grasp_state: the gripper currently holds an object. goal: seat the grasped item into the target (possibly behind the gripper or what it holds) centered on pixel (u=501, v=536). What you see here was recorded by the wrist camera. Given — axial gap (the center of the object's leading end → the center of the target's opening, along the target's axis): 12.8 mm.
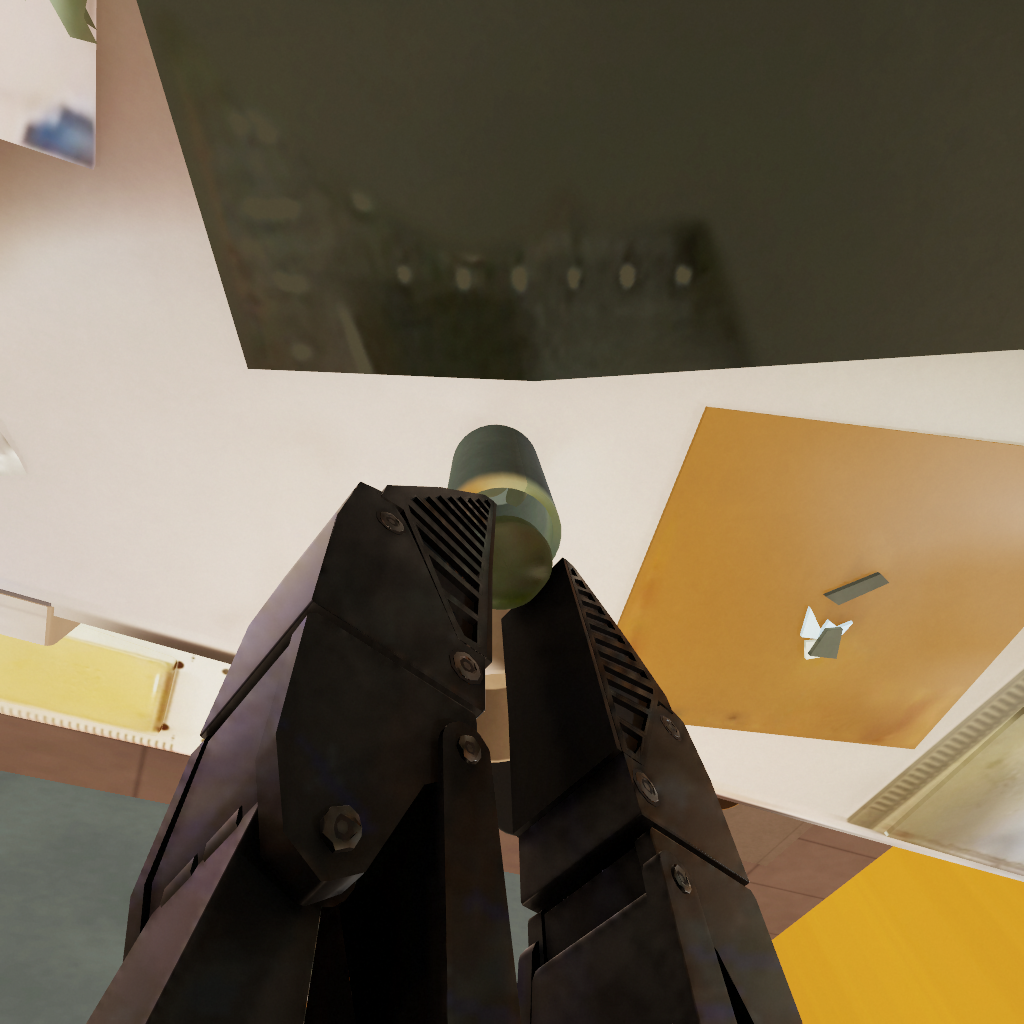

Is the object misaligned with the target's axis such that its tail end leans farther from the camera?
No
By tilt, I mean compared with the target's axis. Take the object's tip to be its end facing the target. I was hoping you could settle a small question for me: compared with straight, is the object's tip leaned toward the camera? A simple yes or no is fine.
No
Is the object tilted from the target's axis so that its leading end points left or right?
Left
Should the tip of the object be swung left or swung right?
It should be swung right.
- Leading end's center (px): (502, 558)
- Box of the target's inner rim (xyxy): [448, 488, 553, 581]
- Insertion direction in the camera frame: [-0.06, -0.42, 0.90]
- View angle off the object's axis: 26°
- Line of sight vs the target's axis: 28°
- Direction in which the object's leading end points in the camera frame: [-0.23, -0.30, 0.93]
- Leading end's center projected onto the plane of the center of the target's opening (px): (500, 537)
